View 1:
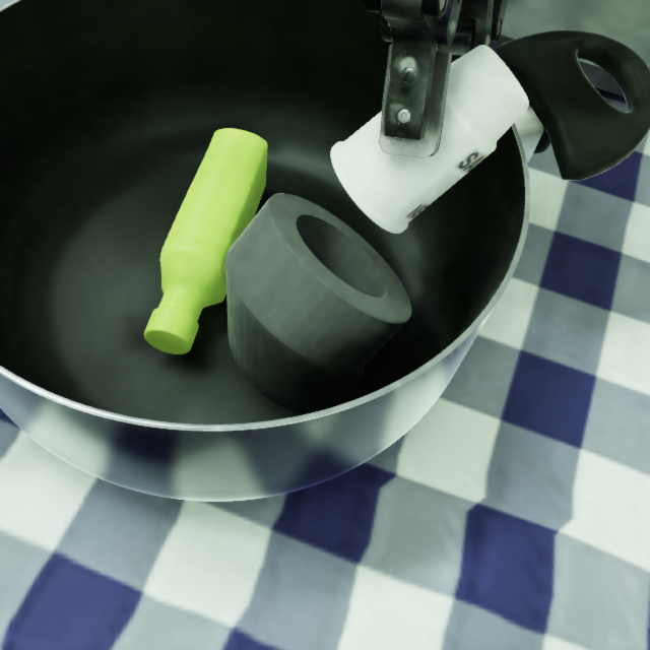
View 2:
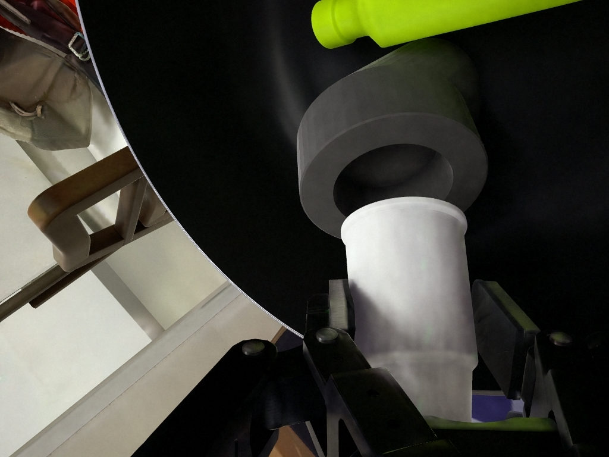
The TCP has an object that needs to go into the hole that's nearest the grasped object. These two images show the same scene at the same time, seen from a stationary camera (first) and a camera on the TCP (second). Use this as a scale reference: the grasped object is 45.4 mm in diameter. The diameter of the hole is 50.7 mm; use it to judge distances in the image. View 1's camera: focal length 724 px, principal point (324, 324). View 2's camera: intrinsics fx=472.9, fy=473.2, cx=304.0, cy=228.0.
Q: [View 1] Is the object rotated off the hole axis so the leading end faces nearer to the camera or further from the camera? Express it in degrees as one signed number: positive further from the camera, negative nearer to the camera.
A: 6
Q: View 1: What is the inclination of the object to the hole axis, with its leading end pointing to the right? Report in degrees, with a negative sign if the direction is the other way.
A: -10
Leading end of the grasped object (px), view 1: (368, 189)
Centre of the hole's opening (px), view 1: (343, 255)
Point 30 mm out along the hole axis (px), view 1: (388, 203)
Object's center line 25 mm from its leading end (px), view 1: (414, 150)
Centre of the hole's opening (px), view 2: (392, 189)
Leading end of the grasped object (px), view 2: (402, 228)
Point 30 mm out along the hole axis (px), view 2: (405, 246)
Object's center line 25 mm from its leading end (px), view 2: (408, 292)
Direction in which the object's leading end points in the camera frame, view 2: [0.01, -0.88, 0.47]
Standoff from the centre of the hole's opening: 29.1 mm
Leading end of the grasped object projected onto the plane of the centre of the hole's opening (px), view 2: (389, 172)
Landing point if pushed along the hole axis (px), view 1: (325, 240)
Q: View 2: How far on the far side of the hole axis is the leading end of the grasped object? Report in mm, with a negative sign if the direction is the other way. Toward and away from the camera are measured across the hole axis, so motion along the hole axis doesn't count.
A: -10.1
